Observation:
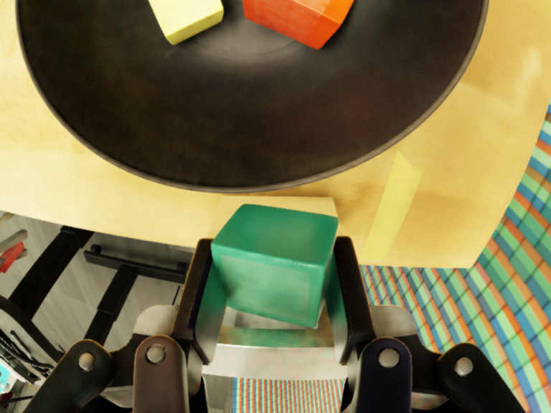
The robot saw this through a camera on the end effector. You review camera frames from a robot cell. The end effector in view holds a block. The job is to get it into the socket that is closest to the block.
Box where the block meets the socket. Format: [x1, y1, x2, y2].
[160, 160, 390, 390]
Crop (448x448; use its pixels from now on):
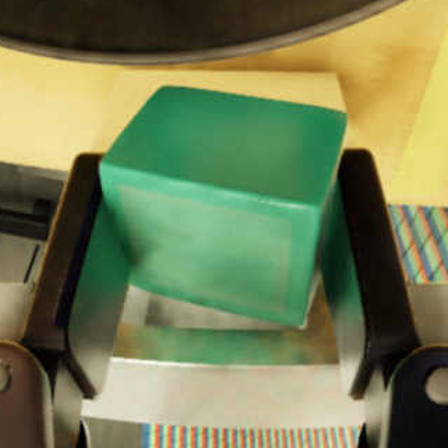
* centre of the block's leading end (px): (232, 266)
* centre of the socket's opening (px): (220, 277)
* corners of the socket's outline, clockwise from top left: (140, 228), (306, 232), (315, 329), (120, 323)
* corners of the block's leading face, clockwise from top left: (169, 208), (329, 240), (310, 334), (127, 290)
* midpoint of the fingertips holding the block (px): (224, 186)
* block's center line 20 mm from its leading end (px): (233, 196)
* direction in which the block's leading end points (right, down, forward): [0.00, 0.83, 0.55]
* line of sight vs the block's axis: 37 degrees
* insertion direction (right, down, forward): [0.01, 0.84, 0.55]
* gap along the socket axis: 3.4 mm
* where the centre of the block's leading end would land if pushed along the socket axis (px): (232, 276)

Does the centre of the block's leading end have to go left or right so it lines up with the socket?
left

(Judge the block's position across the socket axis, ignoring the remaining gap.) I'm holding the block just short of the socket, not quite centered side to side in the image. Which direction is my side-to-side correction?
Leftward.

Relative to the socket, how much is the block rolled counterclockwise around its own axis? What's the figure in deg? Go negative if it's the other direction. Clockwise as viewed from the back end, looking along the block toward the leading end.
-14

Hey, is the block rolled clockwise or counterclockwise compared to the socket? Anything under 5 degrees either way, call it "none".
clockwise

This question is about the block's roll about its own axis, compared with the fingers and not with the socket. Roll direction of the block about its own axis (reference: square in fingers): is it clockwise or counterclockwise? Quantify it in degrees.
15 degrees clockwise

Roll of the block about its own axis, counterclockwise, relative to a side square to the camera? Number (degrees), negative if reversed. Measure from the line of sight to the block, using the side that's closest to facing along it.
-15
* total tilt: 1 degree
